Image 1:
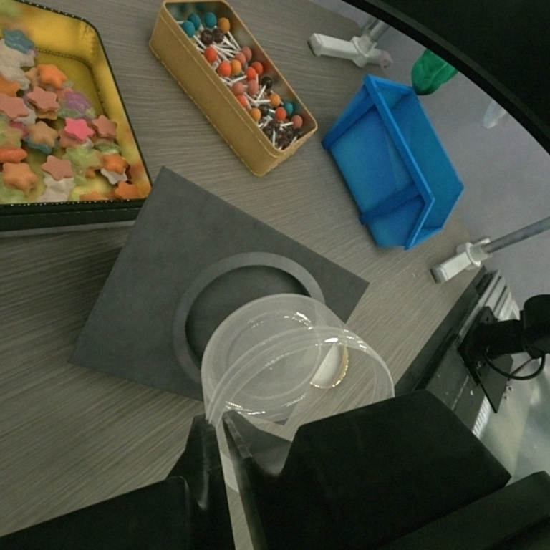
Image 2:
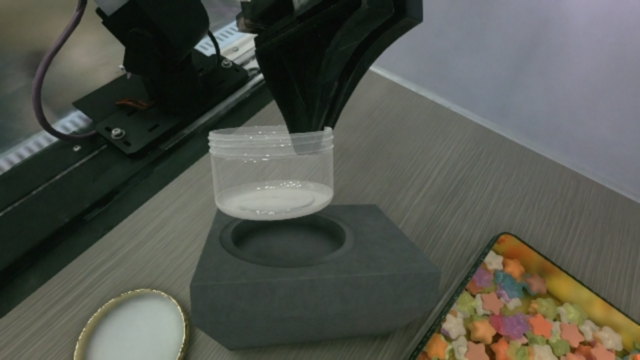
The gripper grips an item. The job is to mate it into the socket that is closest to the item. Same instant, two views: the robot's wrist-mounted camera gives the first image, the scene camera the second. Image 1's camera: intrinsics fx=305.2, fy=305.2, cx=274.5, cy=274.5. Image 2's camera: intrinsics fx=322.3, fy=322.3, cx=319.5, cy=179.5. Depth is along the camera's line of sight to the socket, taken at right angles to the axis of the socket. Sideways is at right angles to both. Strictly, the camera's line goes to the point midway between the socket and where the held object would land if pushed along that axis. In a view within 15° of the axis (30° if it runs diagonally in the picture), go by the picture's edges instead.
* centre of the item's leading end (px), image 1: (274, 355)
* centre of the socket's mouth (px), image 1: (253, 329)
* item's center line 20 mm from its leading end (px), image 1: (285, 378)
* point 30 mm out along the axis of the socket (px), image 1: (265, 354)
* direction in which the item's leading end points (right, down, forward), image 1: [-0.29, -0.34, 0.89]
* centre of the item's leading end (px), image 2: (276, 203)
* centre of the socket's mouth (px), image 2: (289, 232)
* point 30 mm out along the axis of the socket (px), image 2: (290, 193)
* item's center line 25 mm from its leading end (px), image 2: (274, 168)
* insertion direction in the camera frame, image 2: [-0.05, 0.96, 0.27]
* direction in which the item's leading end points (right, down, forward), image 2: [0.02, 0.97, 0.23]
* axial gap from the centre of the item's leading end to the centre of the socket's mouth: 21.8 mm
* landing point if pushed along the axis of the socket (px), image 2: (275, 231)
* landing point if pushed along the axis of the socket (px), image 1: (265, 338)
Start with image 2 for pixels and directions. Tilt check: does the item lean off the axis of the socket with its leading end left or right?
right
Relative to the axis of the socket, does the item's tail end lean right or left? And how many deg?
4° left
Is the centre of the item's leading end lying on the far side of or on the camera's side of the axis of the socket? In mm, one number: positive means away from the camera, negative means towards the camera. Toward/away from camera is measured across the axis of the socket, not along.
1.7
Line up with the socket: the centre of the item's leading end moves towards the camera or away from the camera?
towards
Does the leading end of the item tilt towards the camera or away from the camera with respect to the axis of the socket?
towards
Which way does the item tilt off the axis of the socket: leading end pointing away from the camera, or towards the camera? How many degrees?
3° towards
